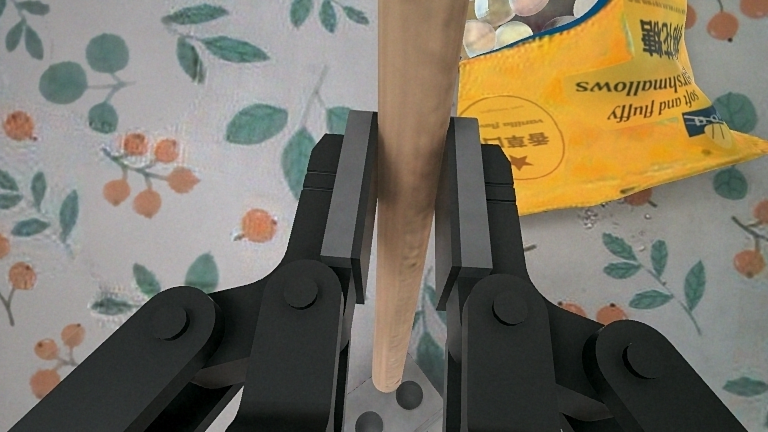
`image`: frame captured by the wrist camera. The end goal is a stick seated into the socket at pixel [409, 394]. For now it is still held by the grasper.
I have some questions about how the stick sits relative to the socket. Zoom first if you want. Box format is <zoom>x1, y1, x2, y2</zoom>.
<zoom>340, 322, 450, 432</zoom>
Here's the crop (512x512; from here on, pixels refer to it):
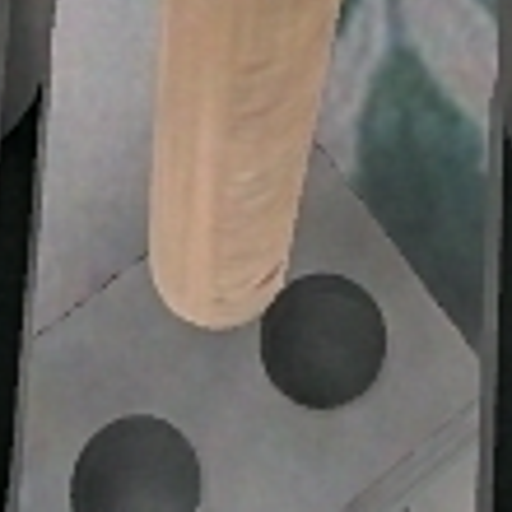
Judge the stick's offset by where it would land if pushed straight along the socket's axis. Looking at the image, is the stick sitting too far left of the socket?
Yes
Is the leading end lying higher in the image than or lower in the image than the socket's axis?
higher
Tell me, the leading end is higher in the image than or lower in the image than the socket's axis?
higher
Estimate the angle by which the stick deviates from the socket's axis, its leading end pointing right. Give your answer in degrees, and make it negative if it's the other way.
-7
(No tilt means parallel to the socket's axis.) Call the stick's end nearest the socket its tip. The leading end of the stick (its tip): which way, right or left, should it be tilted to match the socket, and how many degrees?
Right, 7°
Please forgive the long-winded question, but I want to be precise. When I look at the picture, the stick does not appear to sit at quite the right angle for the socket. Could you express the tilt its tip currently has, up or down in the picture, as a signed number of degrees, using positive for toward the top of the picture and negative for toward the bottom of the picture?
-4°
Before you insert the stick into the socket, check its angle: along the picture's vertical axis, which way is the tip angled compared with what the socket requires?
Down
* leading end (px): [218, 259]
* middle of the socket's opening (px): [322, 339]
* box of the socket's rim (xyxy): [259, 272, 386, 409]
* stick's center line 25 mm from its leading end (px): [226, 173]
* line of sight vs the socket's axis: 13°
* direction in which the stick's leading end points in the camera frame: [-0.03, 0.65, 0.76]
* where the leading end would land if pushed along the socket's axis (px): [240, 329]
